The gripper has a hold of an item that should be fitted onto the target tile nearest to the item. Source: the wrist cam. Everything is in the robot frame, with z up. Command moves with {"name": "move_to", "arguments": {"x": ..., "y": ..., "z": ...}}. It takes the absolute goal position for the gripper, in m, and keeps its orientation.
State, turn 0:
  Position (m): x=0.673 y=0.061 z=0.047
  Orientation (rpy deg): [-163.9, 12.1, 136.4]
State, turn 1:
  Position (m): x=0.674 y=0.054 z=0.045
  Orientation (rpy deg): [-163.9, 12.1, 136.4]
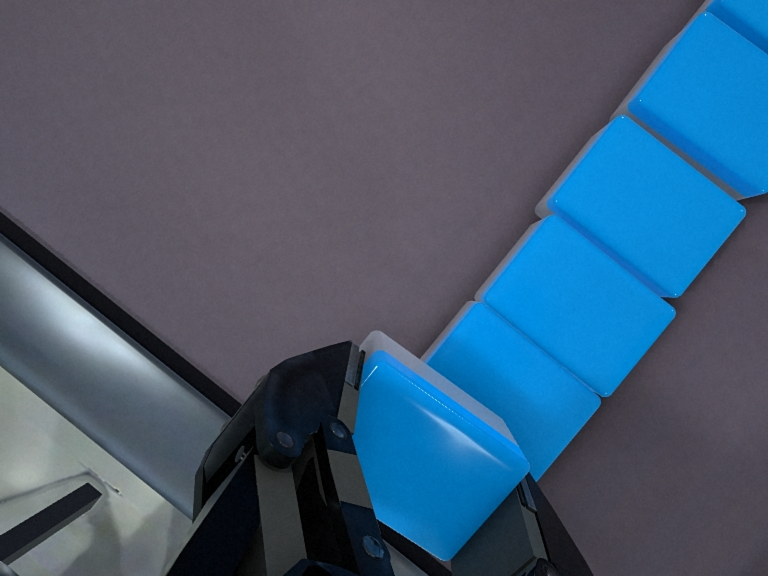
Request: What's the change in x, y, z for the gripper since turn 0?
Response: x=0.001 y=-0.007 z=-0.002
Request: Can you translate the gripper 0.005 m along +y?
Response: {"name": "move_to", "arguments": {"x": 0.674, "y": 0.059, "z": 0.045}}
